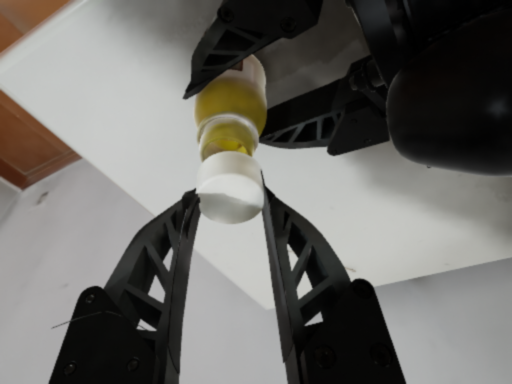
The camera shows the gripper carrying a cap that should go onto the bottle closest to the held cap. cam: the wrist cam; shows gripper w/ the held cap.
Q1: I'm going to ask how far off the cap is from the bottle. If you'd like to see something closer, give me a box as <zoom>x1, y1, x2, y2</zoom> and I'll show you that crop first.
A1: <zoom>170, 120, 300, 250</zoom>
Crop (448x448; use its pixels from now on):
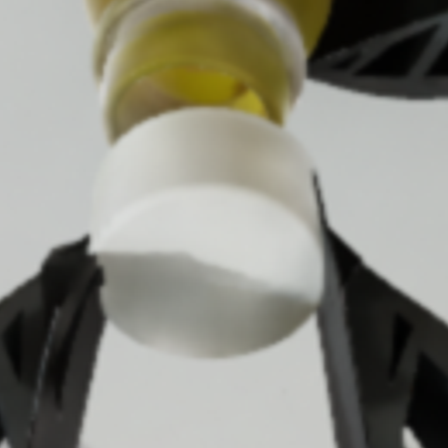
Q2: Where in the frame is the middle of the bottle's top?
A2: [197, 135]
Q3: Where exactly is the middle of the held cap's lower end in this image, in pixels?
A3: [209, 198]
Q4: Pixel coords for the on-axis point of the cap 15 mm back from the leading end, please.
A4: [209, 273]
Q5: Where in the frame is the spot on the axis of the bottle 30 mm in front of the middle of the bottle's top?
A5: [181, 296]
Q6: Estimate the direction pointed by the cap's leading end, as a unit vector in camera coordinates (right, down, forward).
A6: [-0.06, -0.68, 0.73]
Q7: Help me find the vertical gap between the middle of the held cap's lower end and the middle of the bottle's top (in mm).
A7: 10 mm
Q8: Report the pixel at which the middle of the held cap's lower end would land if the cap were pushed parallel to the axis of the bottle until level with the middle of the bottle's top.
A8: [213, 151]
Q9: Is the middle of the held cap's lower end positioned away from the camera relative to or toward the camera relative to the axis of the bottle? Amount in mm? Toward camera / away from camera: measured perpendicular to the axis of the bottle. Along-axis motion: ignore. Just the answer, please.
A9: Away, 3 mm
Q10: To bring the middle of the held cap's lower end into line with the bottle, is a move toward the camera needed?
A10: Yes
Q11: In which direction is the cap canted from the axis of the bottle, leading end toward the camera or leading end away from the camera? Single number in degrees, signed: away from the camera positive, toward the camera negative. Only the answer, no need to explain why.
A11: 5
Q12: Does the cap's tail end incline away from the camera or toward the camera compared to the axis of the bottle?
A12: Toward
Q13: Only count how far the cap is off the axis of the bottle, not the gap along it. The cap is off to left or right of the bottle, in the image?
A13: Right
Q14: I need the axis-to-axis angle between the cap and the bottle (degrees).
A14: 5°
